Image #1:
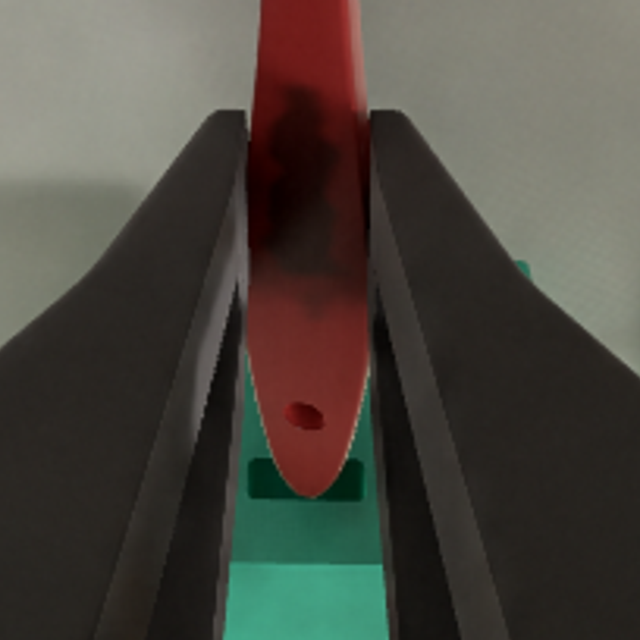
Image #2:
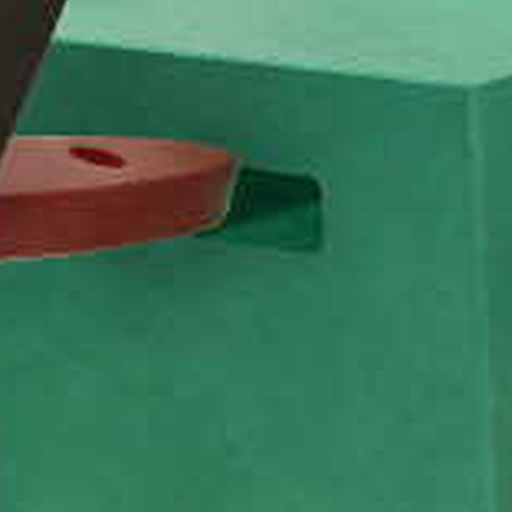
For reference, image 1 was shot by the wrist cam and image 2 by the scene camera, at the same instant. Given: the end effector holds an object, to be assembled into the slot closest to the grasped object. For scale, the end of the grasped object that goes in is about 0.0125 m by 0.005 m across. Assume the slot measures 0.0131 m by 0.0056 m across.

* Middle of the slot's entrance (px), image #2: (253, 207)
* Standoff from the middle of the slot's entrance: 0.26 cm
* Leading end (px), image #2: (224, 182)
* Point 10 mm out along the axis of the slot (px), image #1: (306, 412)
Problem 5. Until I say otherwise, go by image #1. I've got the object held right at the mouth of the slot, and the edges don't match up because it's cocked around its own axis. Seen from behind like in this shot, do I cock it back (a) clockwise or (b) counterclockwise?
b
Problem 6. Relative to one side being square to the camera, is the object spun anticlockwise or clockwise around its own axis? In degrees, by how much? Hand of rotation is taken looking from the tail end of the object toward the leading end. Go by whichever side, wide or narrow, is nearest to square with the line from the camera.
Clockwise, 14 degrees
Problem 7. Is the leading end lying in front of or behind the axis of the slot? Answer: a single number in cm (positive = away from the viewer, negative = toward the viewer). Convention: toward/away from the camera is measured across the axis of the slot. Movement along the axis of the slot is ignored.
-0.22
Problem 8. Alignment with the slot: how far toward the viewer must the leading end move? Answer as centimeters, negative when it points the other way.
-0.22
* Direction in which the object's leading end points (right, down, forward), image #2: [0.62, -0.04, 0.78]
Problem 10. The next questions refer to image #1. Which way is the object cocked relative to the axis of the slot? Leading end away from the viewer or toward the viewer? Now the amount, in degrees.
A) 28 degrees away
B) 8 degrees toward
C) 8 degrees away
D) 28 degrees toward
C
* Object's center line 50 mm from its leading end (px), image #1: (308, 138)
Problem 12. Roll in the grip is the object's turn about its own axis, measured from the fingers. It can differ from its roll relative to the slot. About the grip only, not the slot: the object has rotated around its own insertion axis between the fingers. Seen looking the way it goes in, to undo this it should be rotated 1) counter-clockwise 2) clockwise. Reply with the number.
1
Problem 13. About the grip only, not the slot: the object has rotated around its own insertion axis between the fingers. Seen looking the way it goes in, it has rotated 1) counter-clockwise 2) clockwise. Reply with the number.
2
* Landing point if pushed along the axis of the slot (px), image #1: (310, 496)
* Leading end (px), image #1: (310, 479)
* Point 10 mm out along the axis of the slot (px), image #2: (161, 233)
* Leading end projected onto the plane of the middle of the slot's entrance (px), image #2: (247, 176)
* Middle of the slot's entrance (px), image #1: (306, 478)
